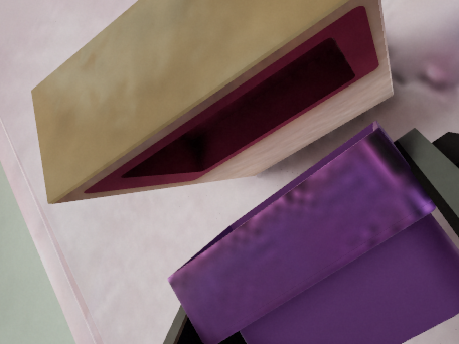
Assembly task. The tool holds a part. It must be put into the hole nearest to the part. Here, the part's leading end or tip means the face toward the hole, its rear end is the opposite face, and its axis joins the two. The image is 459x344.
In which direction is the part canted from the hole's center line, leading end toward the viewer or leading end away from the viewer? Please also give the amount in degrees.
toward, 8 deg

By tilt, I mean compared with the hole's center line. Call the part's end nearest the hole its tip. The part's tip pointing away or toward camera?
toward

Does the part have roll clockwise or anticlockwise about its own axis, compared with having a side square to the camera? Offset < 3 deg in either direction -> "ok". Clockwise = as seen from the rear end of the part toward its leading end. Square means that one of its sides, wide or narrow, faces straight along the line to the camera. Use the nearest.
anticlockwise

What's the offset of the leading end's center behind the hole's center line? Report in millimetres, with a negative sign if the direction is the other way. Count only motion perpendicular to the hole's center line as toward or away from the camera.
3.4

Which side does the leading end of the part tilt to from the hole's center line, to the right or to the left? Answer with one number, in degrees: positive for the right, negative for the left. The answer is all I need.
-10
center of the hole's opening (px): [249, 122]
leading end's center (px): [282, 190]
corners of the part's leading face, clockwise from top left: [163, 281], [229, 226], [376, 119], [379, 127]
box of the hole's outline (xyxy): [117, 35, 356, 178]

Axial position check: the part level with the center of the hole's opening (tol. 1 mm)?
no
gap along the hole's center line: 21.0 mm
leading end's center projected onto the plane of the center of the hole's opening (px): [253, 124]
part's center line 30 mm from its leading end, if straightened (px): [335, 308]
